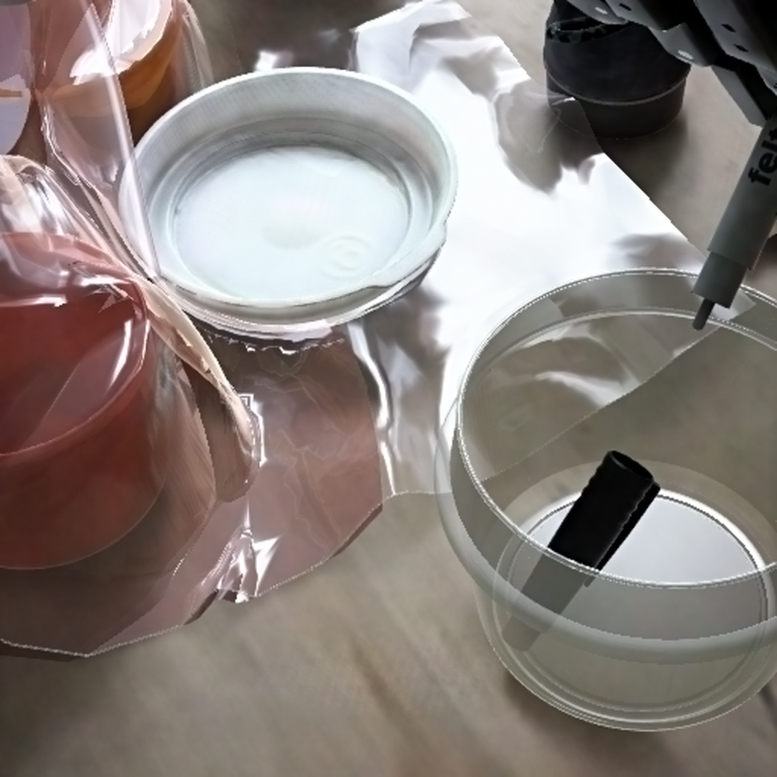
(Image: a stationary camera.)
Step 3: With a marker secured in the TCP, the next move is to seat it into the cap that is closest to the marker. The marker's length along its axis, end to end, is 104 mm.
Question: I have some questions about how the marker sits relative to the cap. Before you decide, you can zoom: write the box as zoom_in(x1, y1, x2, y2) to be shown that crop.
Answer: zoom_in(377, 140, 777, 540)
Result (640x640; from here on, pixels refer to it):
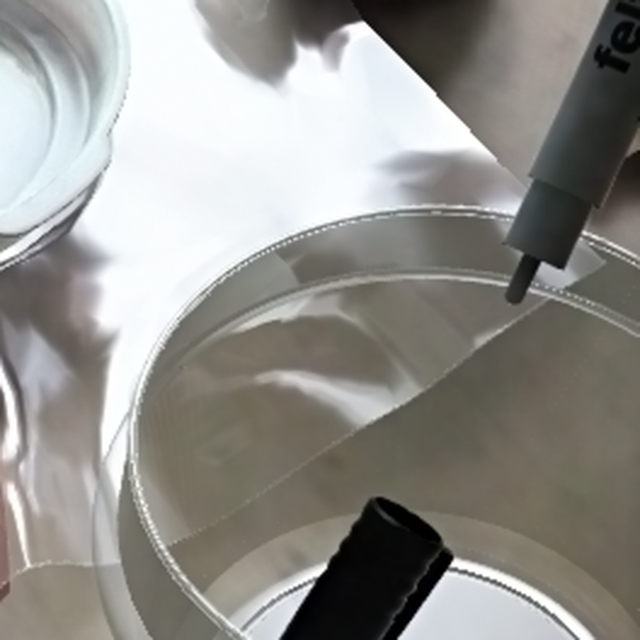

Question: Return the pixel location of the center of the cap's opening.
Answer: (408, 519)

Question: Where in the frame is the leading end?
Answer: (510, 304)

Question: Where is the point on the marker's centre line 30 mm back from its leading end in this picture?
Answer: (605, 104)

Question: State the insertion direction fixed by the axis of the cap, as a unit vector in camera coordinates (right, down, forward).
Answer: [-0.51, 0.83, 0.25]

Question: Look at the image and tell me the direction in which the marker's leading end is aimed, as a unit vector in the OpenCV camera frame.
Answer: [-0.41, 0.90, 0.11]

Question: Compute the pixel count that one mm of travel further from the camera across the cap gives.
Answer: 1.5

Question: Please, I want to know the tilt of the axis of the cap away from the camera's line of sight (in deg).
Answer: 78°

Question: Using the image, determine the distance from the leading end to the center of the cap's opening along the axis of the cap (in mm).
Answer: 34 mm

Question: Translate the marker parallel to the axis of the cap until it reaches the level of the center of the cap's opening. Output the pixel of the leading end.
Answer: (376, 507)

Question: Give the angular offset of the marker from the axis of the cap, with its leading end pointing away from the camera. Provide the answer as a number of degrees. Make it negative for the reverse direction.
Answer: -7

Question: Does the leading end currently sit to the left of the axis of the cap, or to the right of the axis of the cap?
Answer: Left

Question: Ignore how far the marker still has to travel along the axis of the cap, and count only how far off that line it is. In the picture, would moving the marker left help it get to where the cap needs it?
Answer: No

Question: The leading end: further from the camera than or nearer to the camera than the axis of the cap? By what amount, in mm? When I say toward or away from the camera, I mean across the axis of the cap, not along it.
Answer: Nearer, 5 mm

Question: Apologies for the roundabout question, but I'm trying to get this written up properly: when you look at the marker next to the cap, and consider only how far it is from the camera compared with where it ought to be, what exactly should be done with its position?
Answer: Move it farther from the camera
